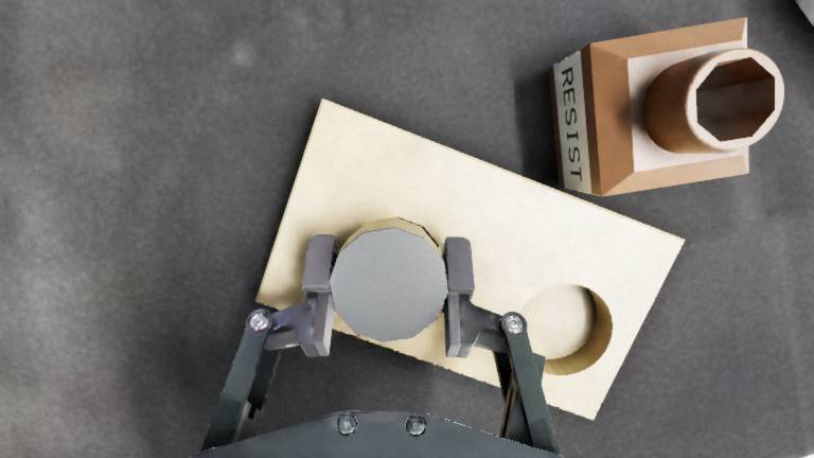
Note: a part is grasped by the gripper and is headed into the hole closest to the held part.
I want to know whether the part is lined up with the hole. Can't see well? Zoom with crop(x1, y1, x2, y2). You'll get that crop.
crop(280, 150, 510, 380)
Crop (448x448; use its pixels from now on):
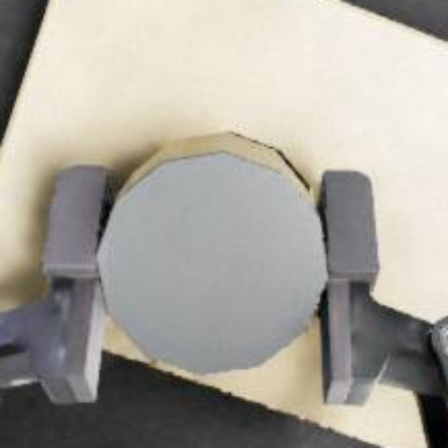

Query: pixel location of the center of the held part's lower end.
[216, 229]

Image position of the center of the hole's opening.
[219, 231]

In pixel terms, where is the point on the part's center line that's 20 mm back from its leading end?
[212, 262]

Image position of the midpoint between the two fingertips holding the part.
[215, 213]

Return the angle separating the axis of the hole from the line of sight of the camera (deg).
16 degrees

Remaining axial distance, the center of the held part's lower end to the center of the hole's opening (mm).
9.8 mm

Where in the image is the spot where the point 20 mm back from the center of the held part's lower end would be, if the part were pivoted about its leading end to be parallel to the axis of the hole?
[211, 265]

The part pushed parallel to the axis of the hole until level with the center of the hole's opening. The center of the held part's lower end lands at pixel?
[217, 215]

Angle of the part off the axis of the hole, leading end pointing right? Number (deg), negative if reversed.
0

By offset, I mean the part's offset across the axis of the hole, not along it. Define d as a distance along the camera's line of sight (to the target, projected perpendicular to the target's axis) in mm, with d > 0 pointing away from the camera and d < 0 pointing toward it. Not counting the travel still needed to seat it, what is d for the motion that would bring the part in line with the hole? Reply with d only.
3.0

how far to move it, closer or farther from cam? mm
farther, 3.0 mm

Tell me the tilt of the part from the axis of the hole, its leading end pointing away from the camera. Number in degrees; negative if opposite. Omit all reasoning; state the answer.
+1
